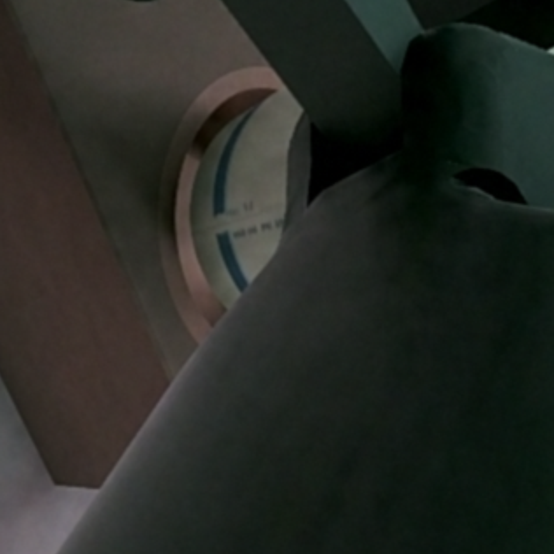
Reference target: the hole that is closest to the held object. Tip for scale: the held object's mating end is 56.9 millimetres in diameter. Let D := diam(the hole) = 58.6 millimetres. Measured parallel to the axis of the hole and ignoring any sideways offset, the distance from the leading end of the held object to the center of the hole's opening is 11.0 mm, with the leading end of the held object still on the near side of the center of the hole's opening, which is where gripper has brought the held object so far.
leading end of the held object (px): (303, 220)
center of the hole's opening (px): (274, 220)
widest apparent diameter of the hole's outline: 267 px
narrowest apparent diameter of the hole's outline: 175 px
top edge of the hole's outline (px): (269, 88)
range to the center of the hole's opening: 23.4 cm
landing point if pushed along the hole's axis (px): (262, 222)

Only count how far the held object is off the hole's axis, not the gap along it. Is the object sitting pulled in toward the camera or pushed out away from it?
Pulled in toward the camera, 4.1 mm.

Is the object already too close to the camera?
Yes

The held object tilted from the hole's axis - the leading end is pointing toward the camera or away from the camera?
away

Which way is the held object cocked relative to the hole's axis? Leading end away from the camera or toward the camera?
away

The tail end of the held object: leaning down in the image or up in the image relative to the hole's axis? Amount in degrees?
up, 7°

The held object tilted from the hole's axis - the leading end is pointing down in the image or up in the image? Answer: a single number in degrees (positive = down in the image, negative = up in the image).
7
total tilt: 20°
